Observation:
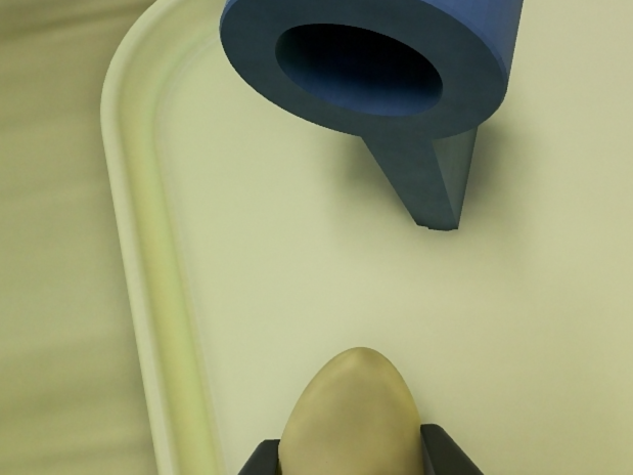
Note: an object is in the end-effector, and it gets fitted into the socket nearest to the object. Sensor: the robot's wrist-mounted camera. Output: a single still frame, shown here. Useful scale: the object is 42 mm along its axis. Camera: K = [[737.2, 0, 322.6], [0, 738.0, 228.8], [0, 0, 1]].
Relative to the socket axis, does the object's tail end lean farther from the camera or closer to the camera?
closer

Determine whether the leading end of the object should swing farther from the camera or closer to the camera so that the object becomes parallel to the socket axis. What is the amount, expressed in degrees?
closer, 5°

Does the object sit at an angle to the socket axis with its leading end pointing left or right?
left

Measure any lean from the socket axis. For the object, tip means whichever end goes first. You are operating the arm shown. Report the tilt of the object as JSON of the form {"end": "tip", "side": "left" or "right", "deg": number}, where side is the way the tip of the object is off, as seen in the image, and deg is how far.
{"end": "tip", "side": "left", "deg": 8}

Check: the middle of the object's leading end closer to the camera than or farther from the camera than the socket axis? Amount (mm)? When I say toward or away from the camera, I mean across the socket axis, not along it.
farther, 20.9 mm

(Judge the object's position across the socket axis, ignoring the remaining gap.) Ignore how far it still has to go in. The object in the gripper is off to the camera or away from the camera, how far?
Away from the camera, 20.9 mm.

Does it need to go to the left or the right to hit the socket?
left

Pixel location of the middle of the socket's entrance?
(359, 73)

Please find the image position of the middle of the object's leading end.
(363, 347)

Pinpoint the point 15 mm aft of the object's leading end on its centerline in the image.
(355, 448)

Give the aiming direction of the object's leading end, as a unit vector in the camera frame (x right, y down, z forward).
[0.10, -0.91, 0.40]

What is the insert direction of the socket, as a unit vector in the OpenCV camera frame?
[0.24, -0.92, 0.31]

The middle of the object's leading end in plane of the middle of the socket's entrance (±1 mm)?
no

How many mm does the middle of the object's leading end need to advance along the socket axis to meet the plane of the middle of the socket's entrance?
34.4 mm

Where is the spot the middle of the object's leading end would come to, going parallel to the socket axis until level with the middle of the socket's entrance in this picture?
(408, 149)

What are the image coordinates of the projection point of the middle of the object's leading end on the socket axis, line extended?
(299, 303)
